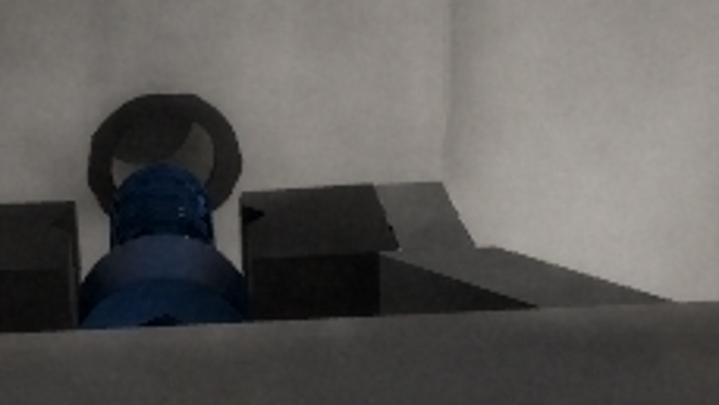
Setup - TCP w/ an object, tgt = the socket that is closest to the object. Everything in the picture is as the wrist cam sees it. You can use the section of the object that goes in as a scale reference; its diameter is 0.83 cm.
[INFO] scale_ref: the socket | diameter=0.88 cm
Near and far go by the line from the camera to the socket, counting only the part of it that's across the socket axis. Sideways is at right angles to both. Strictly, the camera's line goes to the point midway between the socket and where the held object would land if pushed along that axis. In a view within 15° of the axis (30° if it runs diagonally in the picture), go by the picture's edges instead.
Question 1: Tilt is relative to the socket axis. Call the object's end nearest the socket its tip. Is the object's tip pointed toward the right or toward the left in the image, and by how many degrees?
Toward the right, 7.8°
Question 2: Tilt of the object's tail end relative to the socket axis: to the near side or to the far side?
Near side
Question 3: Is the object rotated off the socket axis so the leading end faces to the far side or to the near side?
Far side
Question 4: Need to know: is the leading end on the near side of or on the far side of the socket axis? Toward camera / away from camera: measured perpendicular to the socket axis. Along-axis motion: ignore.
Far side
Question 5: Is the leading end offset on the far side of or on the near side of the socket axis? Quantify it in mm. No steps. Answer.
2 mm to the far side
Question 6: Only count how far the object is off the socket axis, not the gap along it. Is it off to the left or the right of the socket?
left
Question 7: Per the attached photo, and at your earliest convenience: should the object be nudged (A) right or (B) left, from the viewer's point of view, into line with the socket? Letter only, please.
A
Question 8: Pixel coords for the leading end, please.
(161, 209)
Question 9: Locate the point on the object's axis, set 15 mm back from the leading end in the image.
(161, 282)
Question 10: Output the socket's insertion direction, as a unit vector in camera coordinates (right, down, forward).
[-0.17, -0.40, 0.90]
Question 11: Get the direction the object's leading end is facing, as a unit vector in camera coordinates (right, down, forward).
[0.00, -0.34, 0.94]
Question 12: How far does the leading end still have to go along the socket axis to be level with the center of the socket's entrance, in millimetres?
4 mm
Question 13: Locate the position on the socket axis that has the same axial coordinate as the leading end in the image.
(172, 181)
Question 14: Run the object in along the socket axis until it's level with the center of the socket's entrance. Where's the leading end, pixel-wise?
(153, 191)
